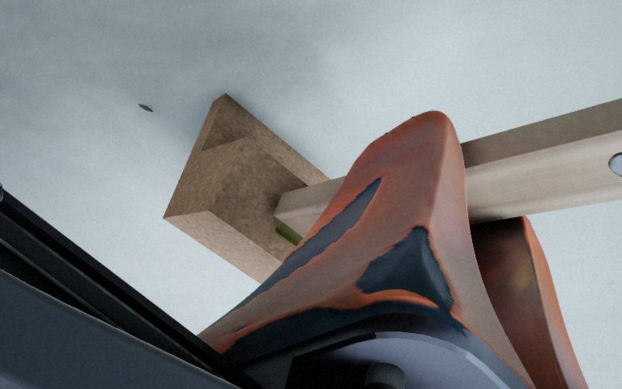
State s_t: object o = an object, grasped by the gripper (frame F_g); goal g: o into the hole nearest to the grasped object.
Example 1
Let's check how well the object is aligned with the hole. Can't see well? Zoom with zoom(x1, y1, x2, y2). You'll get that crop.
zoom(210, 130, 400, 320)
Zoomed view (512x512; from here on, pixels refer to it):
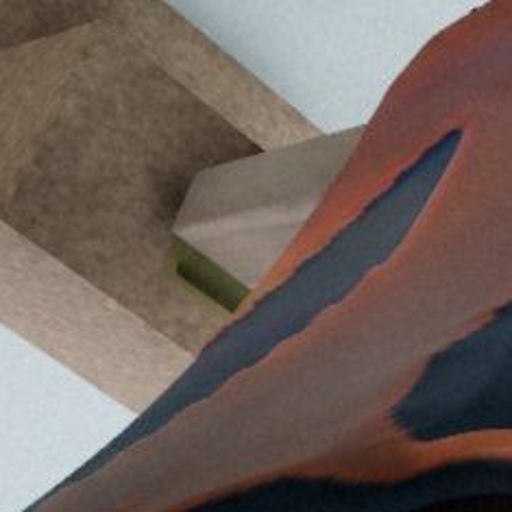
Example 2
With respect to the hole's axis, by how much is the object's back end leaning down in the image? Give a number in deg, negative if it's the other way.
-4
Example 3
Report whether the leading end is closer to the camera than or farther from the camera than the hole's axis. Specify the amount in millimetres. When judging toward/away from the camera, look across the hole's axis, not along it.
closer, 4.9 mm
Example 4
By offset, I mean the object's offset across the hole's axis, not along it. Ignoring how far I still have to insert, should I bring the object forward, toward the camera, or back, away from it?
I should bring it back.
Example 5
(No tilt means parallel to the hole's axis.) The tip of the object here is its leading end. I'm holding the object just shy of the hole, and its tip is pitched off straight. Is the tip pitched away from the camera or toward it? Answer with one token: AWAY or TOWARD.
TOWARD
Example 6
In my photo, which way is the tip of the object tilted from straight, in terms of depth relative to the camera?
Toward the camera
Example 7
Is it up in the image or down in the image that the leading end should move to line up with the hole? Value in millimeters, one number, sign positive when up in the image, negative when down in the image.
-3.6
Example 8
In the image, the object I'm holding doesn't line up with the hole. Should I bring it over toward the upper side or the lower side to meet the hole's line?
lower
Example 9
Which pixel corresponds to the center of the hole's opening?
[276, 279]
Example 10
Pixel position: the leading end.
[245, 247]
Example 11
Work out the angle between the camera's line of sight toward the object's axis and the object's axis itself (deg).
39°
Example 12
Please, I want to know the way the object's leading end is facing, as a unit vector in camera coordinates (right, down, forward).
[-0.63, 0.17, 0.76]
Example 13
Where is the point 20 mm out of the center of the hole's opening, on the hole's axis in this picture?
[401, 269]
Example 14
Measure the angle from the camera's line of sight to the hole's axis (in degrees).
37°
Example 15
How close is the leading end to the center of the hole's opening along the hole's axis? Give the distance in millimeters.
1.9 mm
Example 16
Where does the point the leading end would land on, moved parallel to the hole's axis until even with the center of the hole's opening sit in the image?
[234, 248]
